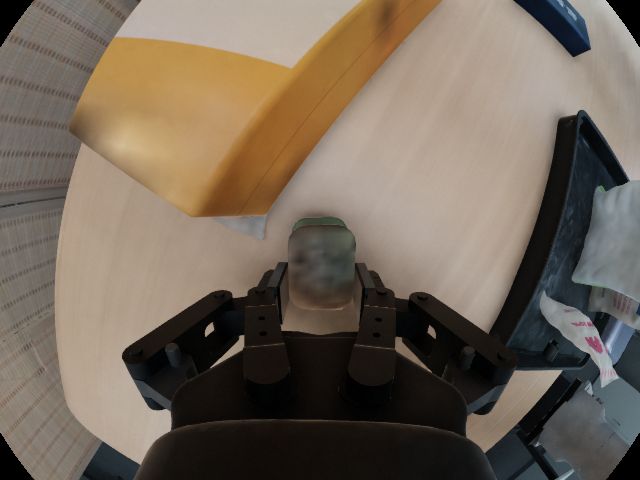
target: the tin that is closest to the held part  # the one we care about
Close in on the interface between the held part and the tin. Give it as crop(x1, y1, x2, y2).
crop(250, 180, 390, 320)
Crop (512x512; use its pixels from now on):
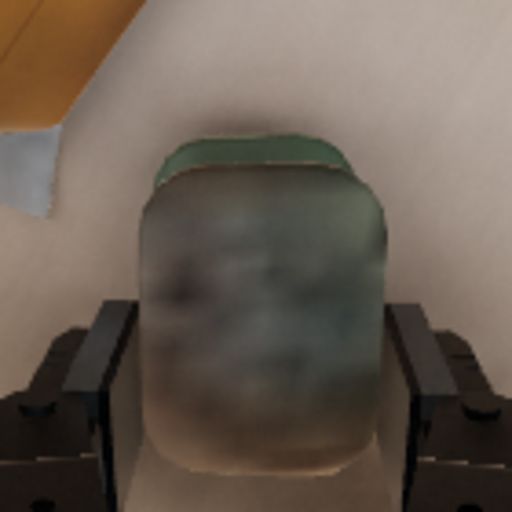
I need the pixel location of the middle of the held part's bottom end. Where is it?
(260, 322)
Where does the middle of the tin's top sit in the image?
(254, 275)
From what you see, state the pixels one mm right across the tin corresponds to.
5.3
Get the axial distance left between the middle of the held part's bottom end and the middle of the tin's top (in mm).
27.6 mm
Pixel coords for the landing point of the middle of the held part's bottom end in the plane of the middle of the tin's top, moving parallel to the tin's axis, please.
(252, 276)
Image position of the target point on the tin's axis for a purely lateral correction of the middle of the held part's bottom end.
(262, 322)
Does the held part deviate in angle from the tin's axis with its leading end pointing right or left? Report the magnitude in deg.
Right, 4°
